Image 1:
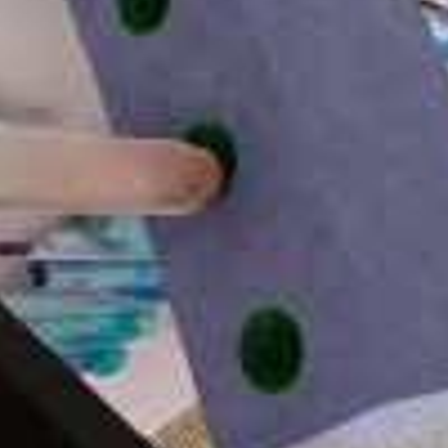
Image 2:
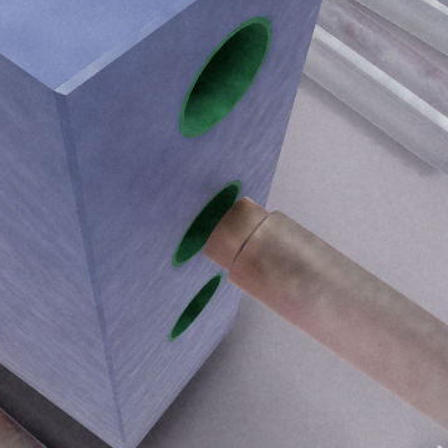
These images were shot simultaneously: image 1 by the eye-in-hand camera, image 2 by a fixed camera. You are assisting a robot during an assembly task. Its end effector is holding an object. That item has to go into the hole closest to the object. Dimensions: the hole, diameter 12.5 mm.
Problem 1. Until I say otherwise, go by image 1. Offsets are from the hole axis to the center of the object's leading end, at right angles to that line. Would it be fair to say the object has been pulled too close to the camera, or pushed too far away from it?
pulled

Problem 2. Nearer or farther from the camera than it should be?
nearer

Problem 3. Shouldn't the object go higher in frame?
Yes

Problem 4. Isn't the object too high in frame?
No

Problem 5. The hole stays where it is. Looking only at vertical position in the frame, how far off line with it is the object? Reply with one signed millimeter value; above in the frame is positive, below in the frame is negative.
-2.4 mm
